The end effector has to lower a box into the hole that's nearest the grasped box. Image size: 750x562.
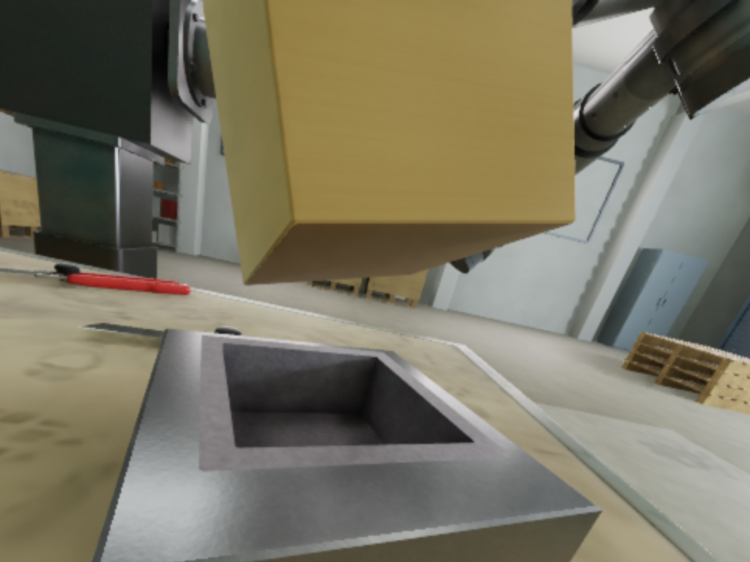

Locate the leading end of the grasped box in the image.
(377, 260)
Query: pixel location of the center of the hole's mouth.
(331, 385)
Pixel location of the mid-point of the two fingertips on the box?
(243, 28)
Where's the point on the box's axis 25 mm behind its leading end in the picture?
(369, 181)
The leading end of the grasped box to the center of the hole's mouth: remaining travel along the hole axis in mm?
53 mm
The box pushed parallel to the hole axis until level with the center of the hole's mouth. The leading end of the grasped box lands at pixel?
(343, 398)
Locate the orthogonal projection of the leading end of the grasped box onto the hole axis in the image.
(360, 255)
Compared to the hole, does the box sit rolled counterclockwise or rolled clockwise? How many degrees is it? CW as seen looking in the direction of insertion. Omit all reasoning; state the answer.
1 deg counterclockwise
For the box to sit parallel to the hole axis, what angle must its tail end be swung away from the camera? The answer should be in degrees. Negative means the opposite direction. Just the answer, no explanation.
-12
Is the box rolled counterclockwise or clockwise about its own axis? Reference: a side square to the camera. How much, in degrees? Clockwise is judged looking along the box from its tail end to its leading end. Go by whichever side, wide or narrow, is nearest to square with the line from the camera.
29 deg counterclockwise
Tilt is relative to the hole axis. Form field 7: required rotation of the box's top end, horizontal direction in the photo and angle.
Right, 20°
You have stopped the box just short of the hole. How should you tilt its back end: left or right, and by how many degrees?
Right, 20°
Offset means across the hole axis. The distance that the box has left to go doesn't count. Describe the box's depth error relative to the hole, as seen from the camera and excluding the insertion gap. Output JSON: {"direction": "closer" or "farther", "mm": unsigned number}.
{"direction": "closer", "mm": 9}
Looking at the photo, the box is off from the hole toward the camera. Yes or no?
Yes
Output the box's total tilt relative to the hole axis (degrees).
23
